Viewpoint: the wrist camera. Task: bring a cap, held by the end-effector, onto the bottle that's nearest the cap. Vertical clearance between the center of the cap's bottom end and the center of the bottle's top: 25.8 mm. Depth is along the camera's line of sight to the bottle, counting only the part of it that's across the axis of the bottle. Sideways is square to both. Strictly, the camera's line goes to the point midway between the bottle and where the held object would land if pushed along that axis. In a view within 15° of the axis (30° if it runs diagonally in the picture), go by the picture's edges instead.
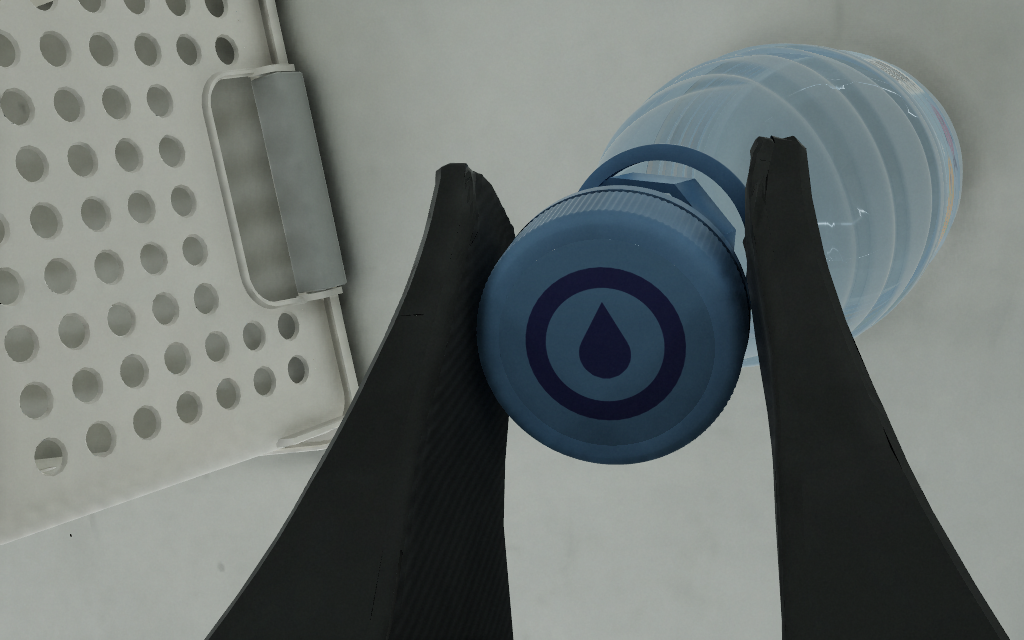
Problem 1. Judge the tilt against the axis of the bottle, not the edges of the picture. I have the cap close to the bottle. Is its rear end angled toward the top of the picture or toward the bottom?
Bottom
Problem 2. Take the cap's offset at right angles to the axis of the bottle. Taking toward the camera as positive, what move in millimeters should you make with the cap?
-5.9 mm
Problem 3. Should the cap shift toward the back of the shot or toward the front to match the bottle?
Toward the back
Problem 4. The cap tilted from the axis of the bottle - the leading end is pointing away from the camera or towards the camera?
Away
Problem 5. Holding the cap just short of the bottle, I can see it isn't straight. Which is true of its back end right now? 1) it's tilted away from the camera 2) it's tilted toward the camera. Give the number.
2
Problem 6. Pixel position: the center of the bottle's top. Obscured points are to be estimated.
(634, 261)
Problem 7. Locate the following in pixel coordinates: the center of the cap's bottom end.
(621, 310)
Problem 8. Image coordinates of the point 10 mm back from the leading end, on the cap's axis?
(608, 335)
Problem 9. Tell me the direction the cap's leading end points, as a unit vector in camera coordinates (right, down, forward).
[0.23, -0.30, 0.92]
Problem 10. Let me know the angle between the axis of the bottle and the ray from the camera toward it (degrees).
22°
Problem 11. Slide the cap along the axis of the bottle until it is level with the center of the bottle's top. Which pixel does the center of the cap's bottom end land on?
(684, 277)
